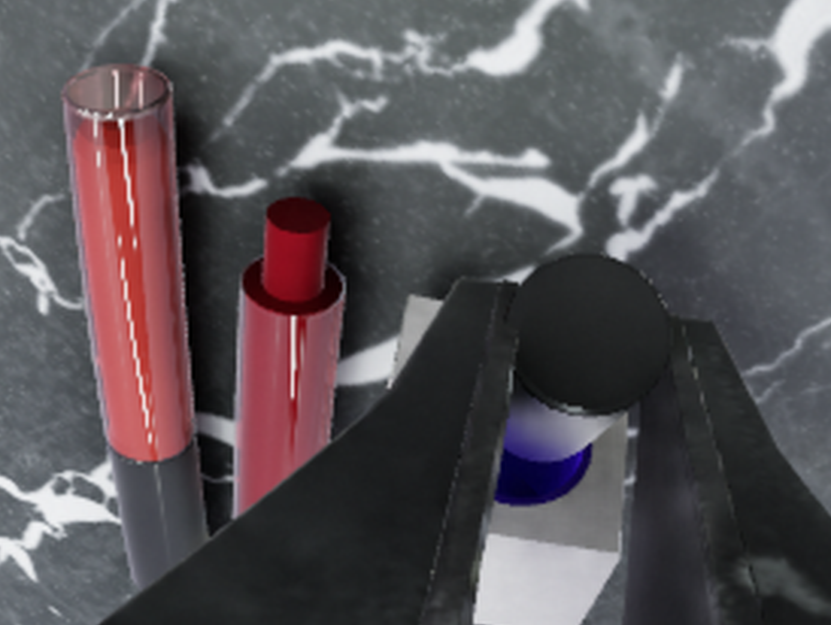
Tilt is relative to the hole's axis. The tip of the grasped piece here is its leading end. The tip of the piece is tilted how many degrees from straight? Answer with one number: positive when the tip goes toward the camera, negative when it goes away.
-25°

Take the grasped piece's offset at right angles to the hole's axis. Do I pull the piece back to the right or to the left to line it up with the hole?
left
